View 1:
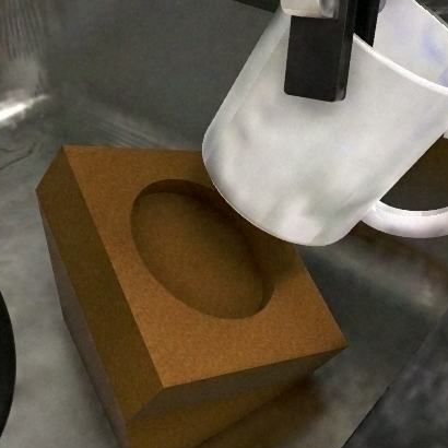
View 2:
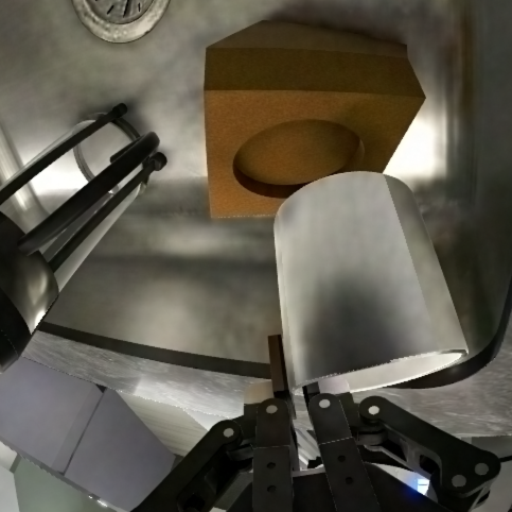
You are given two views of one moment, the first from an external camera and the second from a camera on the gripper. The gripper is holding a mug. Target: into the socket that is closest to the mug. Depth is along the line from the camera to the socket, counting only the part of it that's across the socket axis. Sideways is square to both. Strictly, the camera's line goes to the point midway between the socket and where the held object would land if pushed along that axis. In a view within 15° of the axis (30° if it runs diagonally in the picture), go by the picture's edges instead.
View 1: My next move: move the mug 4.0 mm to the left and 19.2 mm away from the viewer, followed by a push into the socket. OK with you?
Not yet. That move goes the wrong way. Swing the mug's tail end 5 degrees to the right, pivoting on its leading end. Shift the mug 4.0 mm to the left and 19.2 mm toward the viewer. Then push it straight in.
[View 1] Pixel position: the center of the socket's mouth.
[206, 245]
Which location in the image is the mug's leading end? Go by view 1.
[274, 184]
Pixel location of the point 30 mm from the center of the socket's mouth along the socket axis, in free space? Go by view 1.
[241, 206]
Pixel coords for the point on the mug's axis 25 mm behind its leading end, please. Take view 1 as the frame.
[304, 144]
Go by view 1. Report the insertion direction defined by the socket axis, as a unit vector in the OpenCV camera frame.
[-0.51, 0.57, 0.64]
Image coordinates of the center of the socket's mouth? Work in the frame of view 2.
[299, 164]
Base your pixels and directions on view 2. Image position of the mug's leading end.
[344, 213]
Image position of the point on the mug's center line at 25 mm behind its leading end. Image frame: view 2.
[353, 254]
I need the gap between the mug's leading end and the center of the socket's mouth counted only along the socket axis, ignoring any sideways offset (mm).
37.7
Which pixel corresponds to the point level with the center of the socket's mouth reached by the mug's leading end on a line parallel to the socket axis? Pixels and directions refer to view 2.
[331, 157]
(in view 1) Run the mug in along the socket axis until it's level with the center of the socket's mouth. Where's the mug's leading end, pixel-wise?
[229, 232]
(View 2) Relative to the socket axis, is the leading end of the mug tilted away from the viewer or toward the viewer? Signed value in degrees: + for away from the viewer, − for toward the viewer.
5
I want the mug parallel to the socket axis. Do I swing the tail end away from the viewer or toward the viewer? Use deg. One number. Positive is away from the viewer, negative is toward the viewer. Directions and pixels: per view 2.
5
